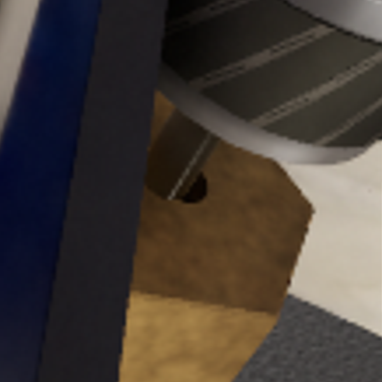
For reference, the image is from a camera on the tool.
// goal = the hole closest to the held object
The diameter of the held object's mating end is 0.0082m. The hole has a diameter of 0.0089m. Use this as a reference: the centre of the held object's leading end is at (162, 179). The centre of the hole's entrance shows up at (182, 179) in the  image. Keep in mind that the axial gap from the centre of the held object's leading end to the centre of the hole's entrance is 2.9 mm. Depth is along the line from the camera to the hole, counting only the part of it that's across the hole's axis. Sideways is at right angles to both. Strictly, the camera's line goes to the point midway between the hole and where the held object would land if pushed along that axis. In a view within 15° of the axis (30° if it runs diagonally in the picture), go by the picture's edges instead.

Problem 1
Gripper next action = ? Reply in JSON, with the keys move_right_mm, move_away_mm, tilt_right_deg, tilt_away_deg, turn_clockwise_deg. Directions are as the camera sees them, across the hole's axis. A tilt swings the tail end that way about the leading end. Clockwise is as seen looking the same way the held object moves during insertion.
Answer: {"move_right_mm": 2.6, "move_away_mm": 5.9, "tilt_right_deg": 0, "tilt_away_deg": 0, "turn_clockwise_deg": 0}
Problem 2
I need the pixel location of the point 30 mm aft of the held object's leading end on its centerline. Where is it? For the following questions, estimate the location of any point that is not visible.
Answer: (253, 34)
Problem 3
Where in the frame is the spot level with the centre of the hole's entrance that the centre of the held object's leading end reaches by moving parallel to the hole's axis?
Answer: (154, 192)
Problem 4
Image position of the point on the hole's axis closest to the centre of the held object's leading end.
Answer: (190, 167)
